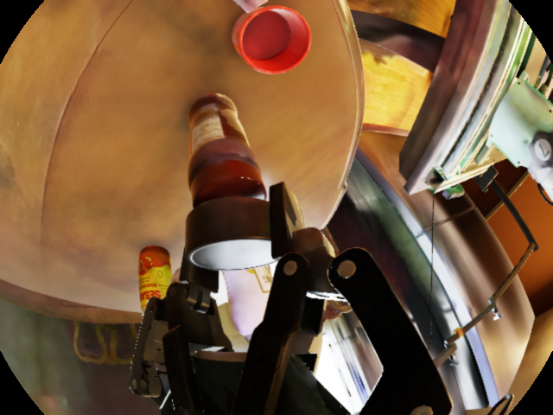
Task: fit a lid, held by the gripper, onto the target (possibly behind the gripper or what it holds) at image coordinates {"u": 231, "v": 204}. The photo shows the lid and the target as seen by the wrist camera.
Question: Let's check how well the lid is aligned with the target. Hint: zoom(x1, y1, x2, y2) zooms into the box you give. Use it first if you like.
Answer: zoom(170, 160, 310, 300)
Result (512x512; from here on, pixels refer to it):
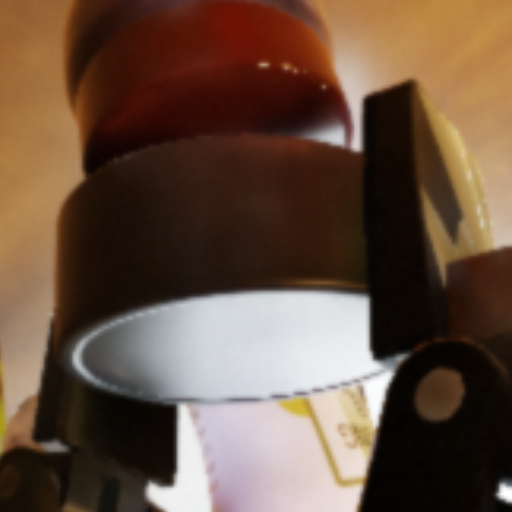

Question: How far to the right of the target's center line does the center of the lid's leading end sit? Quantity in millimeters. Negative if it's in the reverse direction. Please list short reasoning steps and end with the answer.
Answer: Leading end at (239, 228), target at (224, 164)
Gap along the axis ≈ 12.0 mm
Pushed straight on, it lands at (223, 162)
Its miss has a component of 0.5 px to the left
Scale that way ≈ 6.78 px/mm
Offset = 0.5 / 6.78 = 0.1 mm
Final answer: -0.1

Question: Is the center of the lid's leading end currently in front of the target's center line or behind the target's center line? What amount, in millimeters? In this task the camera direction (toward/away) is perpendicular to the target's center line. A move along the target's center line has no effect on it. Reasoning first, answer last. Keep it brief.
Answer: Leading end at (239, 228), target at (224, 164)
Gap along the axis ≈ 12.0 mm
Pushed straight on, it lands at (223, 162)
Its miss has a component of 1.9 px toward the viewer
Scale that way ≈ 4.27 px/mm
Offset = 1.9 / 4.27 = 0.4 mm
Final answer: in front, 0.4 mm

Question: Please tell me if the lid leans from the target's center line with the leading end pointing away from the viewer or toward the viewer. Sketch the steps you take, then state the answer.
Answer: If it were straight, the lid would be seen about 56° from end-on
It's seen about 64° from end-on
Its tail end leans 64 - 56 = 8° away from the viewer, so its leading end points toward the viewer
Final answer: toward

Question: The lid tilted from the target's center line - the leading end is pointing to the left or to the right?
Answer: right

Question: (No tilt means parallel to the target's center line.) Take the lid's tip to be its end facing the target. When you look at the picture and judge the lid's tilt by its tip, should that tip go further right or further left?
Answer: The tip should go further left.
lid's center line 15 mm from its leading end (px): (247, 332)
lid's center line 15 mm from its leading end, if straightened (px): (264, 323)
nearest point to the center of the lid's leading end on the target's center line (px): (240, 230)
